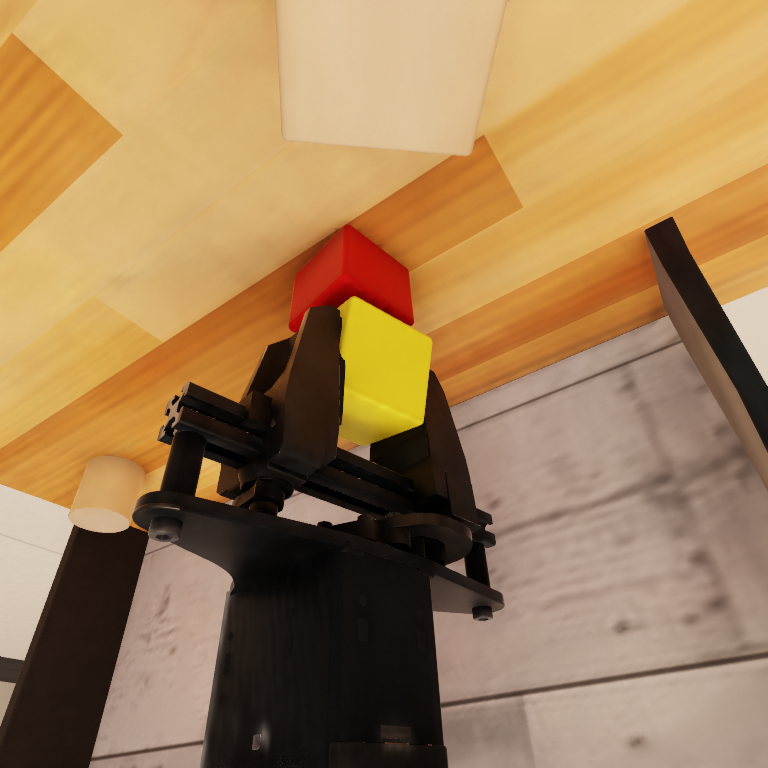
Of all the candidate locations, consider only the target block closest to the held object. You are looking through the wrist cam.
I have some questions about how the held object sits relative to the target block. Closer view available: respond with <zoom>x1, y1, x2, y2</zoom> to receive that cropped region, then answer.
<zoom>260, 190, 550, 480</zoom>
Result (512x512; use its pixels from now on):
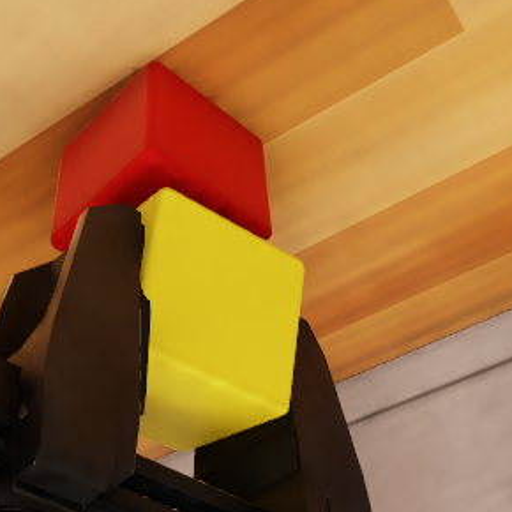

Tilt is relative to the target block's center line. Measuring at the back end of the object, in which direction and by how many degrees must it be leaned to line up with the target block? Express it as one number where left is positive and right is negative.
-9°

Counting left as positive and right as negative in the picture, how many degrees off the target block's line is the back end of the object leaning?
9°

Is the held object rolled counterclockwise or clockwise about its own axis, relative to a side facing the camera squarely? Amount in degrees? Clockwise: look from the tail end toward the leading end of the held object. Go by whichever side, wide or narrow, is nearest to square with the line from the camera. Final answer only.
clockwise, 30°

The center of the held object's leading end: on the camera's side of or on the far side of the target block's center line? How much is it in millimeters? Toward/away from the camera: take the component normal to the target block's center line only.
camera's side, 2.6 mm

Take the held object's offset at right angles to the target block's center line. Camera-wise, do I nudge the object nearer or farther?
farther

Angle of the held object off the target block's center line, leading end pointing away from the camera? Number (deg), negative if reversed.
-13

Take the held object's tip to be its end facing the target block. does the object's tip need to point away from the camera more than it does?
yes

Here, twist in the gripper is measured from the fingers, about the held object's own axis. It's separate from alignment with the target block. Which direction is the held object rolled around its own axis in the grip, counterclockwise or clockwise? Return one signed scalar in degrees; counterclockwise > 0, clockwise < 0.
6

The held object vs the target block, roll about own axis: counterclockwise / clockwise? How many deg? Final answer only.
counterclockwise, 6°

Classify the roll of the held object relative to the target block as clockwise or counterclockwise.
counterclockwise

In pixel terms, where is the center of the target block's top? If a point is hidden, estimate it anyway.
[161, 243]

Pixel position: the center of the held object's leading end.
[188, 256]

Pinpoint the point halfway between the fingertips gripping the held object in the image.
[178, 297]

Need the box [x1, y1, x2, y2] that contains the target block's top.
[46, 151, 276, 319]

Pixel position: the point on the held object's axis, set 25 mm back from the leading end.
[166, 384]

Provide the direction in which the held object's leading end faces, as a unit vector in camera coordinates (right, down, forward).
[0.13, -0.88, 0.46]

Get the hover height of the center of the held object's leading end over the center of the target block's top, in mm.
6.1 mm

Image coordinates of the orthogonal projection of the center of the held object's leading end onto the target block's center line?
[161, 267]

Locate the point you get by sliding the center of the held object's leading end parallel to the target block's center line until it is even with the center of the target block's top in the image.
[188, 232]
